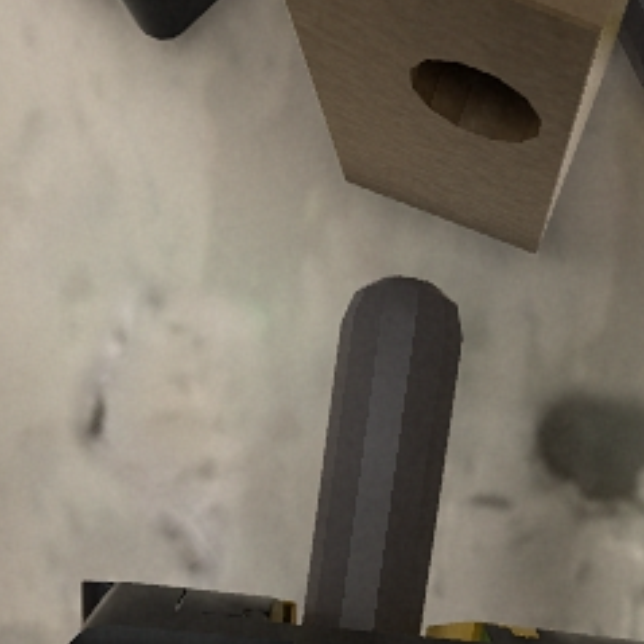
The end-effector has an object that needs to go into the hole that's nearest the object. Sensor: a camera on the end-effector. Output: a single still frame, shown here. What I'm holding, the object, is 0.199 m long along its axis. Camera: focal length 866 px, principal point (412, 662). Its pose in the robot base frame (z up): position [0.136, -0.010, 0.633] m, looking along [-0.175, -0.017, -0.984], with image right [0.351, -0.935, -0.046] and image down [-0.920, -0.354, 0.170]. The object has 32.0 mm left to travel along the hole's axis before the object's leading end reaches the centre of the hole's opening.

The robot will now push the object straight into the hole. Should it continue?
No. Swing the object's back end 13° left and 6° farther from the camera, pivoting on its leading end. Shift the object 4 mm closer to the camera. Then slide it straight in.

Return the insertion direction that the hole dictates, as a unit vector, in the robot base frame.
[1.00, 0.00, 0.00]

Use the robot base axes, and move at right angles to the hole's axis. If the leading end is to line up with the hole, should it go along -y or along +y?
-y

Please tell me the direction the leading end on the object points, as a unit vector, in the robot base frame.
[0.97, 0.23, -0.07]

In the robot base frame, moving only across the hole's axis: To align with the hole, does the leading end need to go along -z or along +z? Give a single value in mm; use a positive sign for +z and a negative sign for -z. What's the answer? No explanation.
4
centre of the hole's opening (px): (475, 103)
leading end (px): (408, 285)
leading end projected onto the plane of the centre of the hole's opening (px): (469, 112)
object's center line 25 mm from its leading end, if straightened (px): (363, 413)
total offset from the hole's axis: 5 mm
